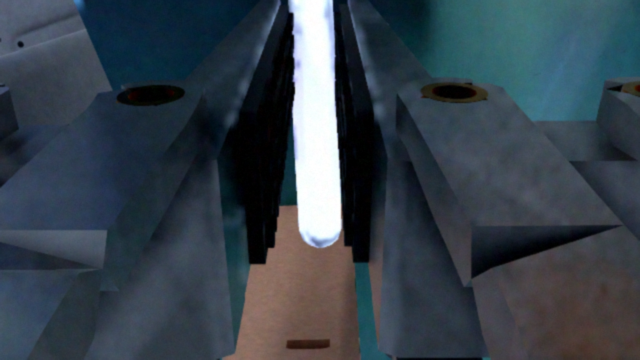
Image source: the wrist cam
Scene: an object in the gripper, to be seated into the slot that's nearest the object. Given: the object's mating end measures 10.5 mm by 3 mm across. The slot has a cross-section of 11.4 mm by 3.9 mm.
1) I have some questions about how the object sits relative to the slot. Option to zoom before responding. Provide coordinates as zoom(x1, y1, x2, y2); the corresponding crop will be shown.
zoom(130, 30, 460, 360)
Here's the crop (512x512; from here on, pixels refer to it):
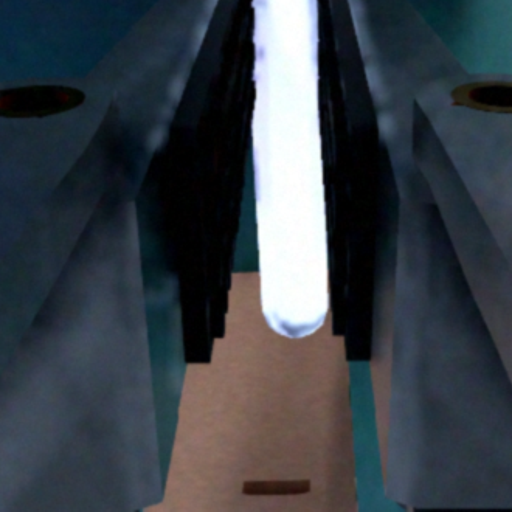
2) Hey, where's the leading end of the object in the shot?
(296, 335)
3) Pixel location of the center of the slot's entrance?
(276, 487)
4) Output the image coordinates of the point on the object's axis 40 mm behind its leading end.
(285, 81)
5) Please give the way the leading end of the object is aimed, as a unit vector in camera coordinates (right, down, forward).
[0.04, 0.97, 0.23]
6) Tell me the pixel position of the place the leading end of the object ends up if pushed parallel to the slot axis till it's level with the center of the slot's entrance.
(303, 478)
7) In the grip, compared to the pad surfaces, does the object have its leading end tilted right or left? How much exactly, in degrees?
right, 2 deg
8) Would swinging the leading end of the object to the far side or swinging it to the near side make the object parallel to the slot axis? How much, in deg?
far side, 9 deg
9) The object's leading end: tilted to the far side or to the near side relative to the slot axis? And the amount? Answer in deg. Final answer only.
near side, 9 deg
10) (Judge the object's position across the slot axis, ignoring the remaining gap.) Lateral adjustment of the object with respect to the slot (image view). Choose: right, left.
Left
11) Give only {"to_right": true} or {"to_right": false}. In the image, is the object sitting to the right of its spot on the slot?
{"to_right": true}
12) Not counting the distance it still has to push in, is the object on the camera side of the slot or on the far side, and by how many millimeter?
On the far side, 2.1 mm.
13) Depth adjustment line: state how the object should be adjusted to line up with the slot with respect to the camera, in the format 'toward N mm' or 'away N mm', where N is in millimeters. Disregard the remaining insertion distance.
toward 2.1 mm
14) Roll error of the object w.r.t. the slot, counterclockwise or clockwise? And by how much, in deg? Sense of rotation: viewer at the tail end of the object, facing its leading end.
counterclockwise, 2 deg
